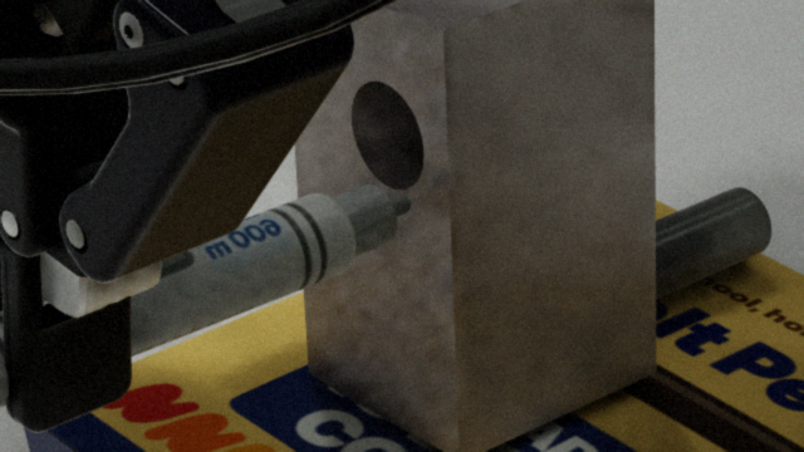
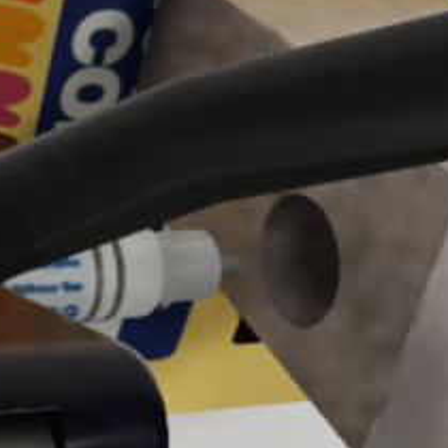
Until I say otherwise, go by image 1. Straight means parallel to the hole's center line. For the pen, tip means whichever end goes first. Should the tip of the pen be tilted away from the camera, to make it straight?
No
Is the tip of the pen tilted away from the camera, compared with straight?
Yes
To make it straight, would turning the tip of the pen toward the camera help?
Yes
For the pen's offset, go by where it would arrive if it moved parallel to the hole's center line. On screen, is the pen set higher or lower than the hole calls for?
lower
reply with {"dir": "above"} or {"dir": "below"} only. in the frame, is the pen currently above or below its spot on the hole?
{"dir": "below"}
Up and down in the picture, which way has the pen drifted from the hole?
Down
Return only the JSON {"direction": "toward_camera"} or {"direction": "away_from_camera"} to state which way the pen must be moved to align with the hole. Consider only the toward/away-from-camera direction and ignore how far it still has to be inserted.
{"direction": "away_from_camera"}
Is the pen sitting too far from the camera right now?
No
